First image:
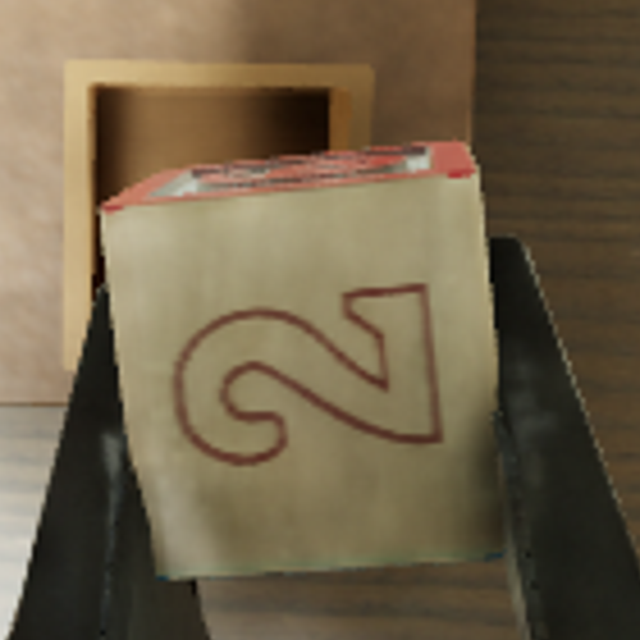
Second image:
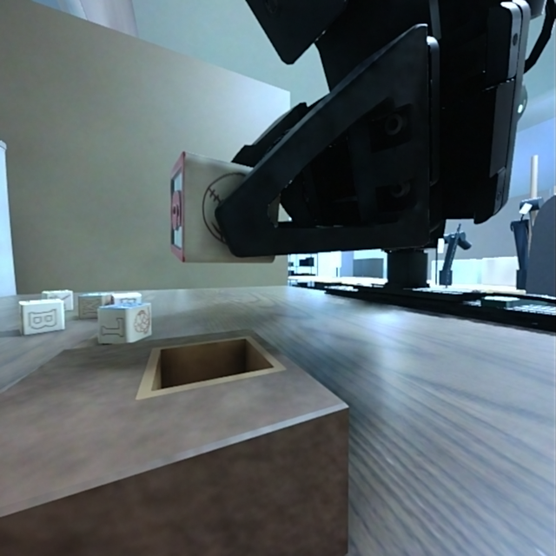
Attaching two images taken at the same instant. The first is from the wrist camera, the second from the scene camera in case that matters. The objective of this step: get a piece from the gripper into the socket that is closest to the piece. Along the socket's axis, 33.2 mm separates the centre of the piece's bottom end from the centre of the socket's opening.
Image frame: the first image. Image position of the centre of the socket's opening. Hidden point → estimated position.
[217, 218]

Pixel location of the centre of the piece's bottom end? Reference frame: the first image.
[326, 307]

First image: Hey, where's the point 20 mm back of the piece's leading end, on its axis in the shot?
[312, 353]

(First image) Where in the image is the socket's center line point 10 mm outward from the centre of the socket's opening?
[221, 228]

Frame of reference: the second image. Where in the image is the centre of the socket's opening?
[211, 357]

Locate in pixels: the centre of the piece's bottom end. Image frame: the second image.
[220, 258]

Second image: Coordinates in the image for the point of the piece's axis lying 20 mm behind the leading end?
[222, 202]

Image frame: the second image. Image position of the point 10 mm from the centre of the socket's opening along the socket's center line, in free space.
[211, 327]

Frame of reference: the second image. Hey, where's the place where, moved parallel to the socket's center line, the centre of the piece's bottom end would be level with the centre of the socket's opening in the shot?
[221, 346]

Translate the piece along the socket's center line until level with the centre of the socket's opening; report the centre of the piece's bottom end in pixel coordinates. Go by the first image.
[292, 258]

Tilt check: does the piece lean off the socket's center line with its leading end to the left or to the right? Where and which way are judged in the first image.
Right

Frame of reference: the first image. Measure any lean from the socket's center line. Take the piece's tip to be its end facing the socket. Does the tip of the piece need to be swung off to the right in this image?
No.

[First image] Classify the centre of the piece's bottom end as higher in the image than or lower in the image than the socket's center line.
Lower

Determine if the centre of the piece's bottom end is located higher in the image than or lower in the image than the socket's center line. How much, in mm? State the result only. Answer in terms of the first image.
5 mm lower

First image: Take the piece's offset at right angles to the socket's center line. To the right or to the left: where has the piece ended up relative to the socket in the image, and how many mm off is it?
To the right, 9 mm

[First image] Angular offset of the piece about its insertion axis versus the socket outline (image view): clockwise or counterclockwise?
counterclockwise

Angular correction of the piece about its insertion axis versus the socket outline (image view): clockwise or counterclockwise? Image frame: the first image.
clockwise

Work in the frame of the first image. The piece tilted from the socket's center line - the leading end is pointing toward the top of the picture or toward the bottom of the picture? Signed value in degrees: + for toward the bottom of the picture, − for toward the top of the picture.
-0.8

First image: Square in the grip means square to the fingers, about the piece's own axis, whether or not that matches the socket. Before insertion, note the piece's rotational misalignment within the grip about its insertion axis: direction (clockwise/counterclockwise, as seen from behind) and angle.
Clockwise, 1.6°

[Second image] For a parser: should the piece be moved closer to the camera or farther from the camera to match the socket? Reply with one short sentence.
It should be moved closer to the camera.

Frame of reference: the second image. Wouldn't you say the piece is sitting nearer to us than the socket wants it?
No
